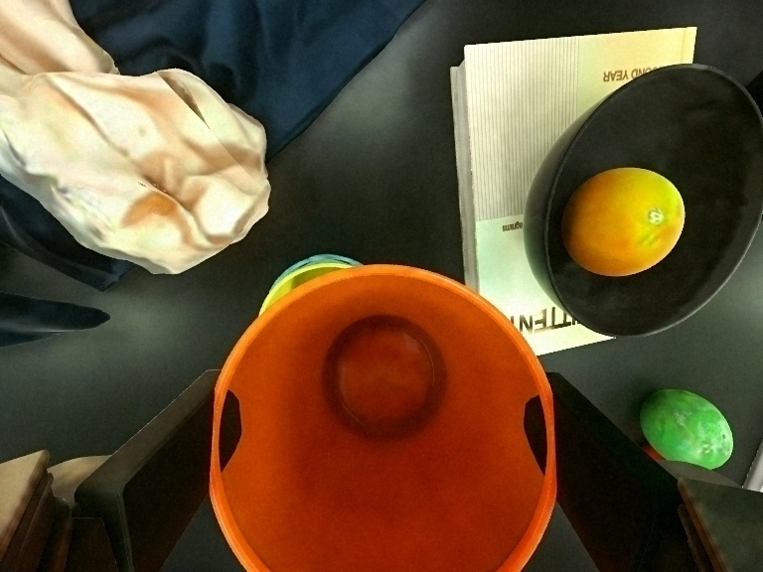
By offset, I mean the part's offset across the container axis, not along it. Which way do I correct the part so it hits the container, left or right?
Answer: left

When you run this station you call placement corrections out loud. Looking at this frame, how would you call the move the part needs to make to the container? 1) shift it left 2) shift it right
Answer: 1

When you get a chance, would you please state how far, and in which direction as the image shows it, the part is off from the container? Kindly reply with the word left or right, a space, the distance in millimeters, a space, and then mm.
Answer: right 21.1 mm

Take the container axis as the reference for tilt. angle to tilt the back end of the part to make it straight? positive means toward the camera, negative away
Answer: -22°

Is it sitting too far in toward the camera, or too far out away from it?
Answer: Too far out away from it

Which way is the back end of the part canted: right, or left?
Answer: It's canted left.
